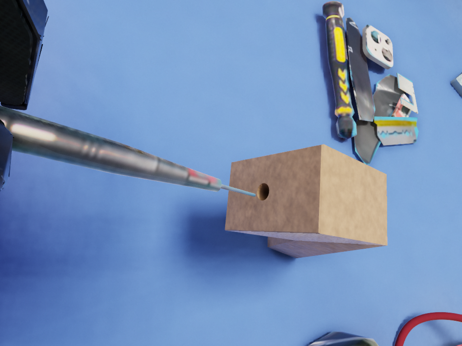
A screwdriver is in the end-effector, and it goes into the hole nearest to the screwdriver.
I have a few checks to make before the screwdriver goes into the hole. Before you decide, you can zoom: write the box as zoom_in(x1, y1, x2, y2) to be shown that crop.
zoom_in(190, 150, 290, 250)
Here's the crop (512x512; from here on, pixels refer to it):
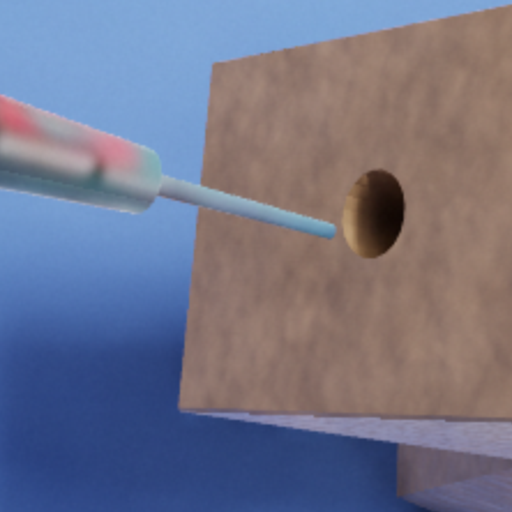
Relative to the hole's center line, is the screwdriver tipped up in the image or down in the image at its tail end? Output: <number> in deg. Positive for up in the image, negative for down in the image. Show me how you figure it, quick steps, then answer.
Leading end at (330, 231)
30 mm back along its center line: (18, 147)
If it were straight, that would be at (14, 152)
The difference has a component of 5.4 px up in the image
At about 15.07 px/mm, that's 5.4 / 15.07 = 0.4 mm
Its tail end leans asin(0.4 / 30) = 1° that way, so its leading end points down in the image
=> 1
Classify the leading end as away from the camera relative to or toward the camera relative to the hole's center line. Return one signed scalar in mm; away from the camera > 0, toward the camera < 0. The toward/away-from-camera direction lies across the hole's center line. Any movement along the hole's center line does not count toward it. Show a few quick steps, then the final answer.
Leading end at (330, 231), hole at (373, 213)
Gap along the axis ≈ 2.3 mm
Pushed straight in, it lands at (351, 236)
Its miss has a component of 16.2 px away from the camera
Scale that way ≈ 9.1 px/mm
Offset = 16.2 / 9.1 = 1.8 mm
=> 1.8
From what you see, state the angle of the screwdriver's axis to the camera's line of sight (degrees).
45
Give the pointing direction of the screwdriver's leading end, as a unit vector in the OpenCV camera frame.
[0.74, 0.23, 0.64]
